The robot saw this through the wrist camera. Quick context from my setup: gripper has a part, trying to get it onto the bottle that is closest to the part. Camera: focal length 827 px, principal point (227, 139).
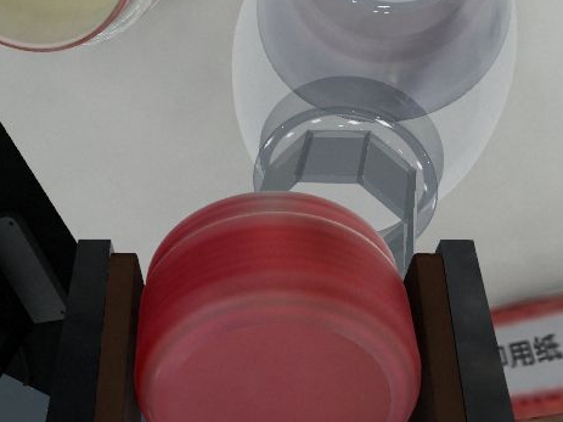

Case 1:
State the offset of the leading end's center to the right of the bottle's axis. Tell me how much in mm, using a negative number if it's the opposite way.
-6.5
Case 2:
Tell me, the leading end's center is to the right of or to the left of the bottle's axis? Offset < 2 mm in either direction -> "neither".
left
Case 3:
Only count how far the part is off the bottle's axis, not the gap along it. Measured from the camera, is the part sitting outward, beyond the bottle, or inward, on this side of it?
Inward
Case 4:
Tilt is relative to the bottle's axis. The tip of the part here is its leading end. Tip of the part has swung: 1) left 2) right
1
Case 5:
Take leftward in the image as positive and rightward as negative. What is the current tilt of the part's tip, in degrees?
12.7°
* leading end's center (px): (271, 292)
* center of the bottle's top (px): (331, 243)
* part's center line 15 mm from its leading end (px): (276, 383)
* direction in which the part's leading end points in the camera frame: [0.01, -0.51, 0.86]
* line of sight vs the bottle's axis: 37.5°
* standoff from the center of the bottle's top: 26.4 mm
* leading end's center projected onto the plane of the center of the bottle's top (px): (303, 180)
